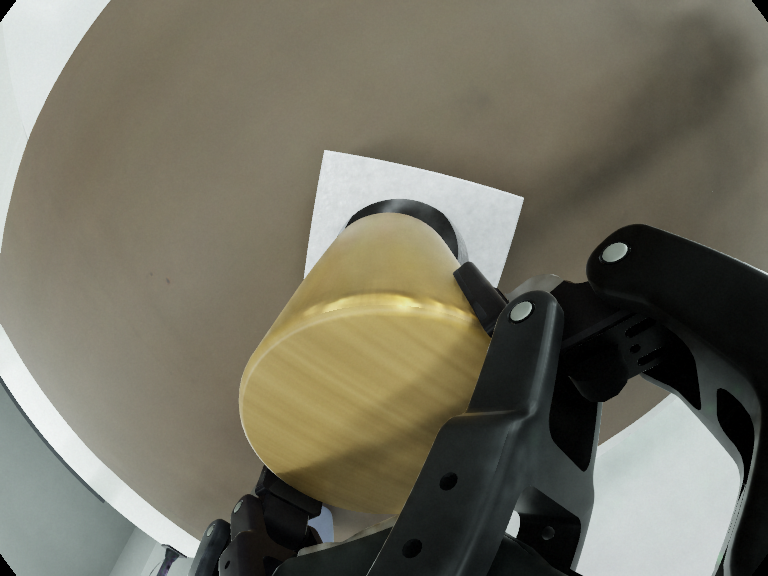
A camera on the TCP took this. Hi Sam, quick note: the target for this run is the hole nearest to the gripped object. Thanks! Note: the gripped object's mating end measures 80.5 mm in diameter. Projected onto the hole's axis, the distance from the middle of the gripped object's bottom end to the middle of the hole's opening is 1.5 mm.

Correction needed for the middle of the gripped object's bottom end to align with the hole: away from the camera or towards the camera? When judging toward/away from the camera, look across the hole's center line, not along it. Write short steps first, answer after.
Leading end at [389, 276], hole at [400, 268]
Gap along the axis ≈ 1.5 mm
Pushed straight in, it lands at [389, 275]
Its miss has a component of 7.7 px away from the camera
Scale that way ≈ 1.53 px/mm
Offset = 7.7 / 1.53 = 5.0 mm
Answer: towards

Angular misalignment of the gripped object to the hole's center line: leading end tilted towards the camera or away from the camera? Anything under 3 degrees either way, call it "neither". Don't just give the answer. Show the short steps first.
If it were straight, the gripped object would be seen about 19° from end-on
It's seen about 19° from end-on
Its back end leans 19 - 19 = 0°
Answer: neither

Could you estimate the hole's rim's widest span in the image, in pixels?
138 px

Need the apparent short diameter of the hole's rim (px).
130 px

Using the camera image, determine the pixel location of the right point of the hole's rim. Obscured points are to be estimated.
[468, 269]

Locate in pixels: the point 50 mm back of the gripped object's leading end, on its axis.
[388, 310]

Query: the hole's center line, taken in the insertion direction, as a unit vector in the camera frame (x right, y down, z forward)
[0.04, -0.35, 0.94]

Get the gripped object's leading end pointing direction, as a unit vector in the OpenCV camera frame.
[0.02, -0.36, 0.93]

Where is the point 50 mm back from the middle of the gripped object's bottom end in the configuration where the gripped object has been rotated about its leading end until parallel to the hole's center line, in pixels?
[387, 310]
